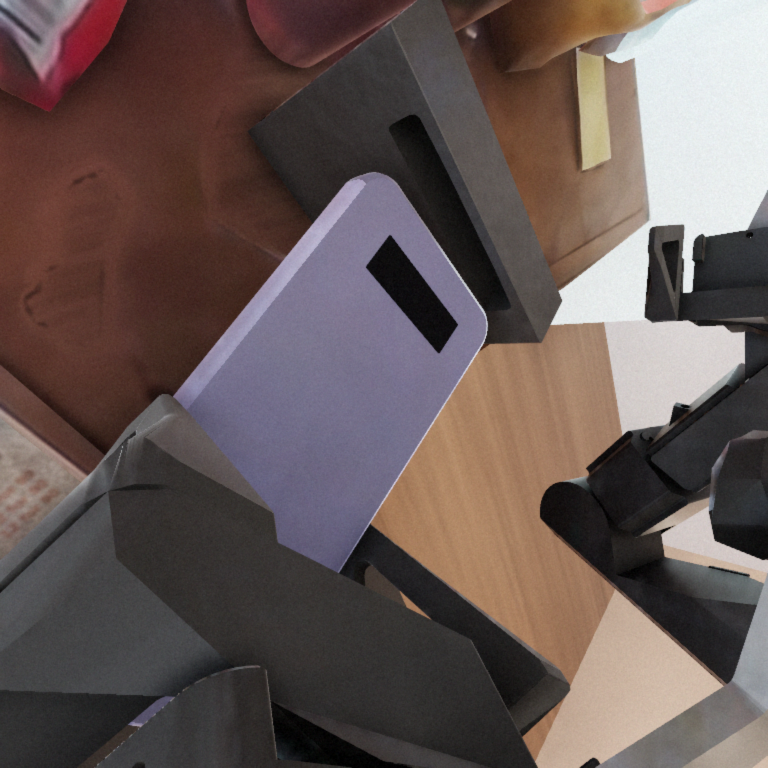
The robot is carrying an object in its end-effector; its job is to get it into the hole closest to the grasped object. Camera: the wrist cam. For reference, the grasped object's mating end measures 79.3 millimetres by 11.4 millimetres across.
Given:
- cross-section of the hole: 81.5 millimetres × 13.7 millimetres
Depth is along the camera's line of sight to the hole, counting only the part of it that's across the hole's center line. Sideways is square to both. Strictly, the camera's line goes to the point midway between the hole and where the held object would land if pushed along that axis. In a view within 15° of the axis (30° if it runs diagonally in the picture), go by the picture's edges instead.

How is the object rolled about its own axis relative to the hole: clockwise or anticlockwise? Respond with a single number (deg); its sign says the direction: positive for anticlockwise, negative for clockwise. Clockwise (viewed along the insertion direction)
0
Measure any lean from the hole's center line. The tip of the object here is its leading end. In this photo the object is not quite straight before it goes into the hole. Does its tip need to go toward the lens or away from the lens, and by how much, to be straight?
Away from the lens, 12°
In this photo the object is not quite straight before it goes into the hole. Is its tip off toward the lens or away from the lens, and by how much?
Toward the lens, 12°
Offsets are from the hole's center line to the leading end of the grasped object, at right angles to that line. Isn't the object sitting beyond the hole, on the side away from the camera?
Yes
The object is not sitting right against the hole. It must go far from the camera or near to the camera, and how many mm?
Near to the camera, by 1.7 mm.
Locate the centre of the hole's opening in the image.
(457, 227)
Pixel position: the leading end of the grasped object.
(436, 253)
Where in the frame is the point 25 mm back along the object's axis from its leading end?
(399, 306)
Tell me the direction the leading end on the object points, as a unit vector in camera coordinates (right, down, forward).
[0.55, -0.80, 0.23]
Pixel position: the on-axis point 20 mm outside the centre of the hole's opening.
(432, 262)
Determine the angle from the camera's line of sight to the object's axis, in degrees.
60
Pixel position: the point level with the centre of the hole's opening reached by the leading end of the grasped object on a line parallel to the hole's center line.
(454, 229)
